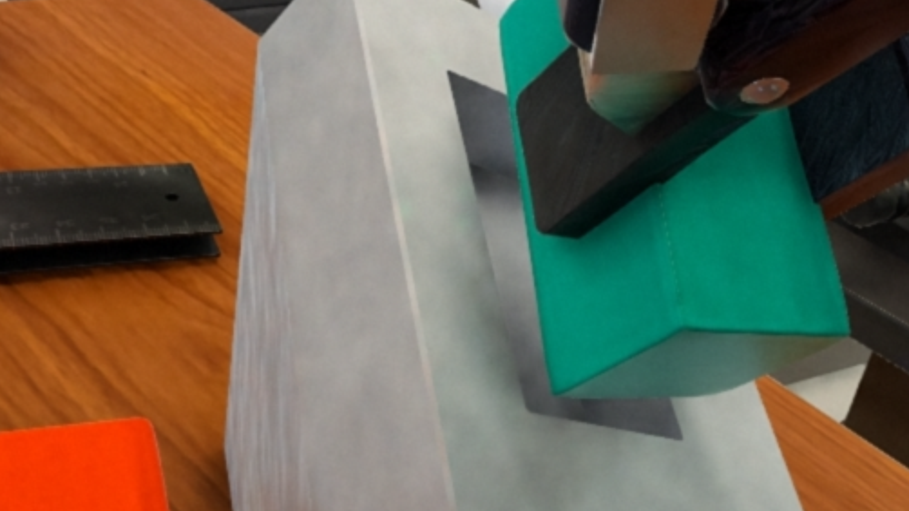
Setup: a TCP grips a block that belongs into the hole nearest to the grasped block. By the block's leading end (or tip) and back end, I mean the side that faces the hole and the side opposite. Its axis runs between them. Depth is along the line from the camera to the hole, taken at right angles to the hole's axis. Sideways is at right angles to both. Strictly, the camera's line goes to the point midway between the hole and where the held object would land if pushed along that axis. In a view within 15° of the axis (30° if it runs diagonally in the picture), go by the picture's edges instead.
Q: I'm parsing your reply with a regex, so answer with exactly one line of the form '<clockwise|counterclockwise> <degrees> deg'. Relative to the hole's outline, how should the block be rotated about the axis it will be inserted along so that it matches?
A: clockwise 3.9 deg
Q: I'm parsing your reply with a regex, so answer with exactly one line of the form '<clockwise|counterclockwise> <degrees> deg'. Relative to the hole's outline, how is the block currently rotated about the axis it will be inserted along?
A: counterclockwise 3.9 deg
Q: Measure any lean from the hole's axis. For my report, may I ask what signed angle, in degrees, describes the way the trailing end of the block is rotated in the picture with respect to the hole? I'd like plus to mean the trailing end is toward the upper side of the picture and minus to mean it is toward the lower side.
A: -2.3°
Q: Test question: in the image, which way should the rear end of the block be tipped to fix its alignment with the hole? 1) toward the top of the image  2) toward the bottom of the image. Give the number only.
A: 1
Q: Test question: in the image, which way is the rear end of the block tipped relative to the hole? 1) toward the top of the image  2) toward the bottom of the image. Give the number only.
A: 2
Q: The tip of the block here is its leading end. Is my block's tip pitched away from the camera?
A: Yes.
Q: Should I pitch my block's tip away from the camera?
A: No.
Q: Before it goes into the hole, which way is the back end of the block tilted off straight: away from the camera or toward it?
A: The back end is tilted 18.2° toward the camera.
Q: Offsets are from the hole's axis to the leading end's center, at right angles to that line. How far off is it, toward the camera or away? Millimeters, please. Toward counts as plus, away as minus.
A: +3 mm
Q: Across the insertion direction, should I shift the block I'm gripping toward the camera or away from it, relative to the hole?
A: I should shift it away from the camera.
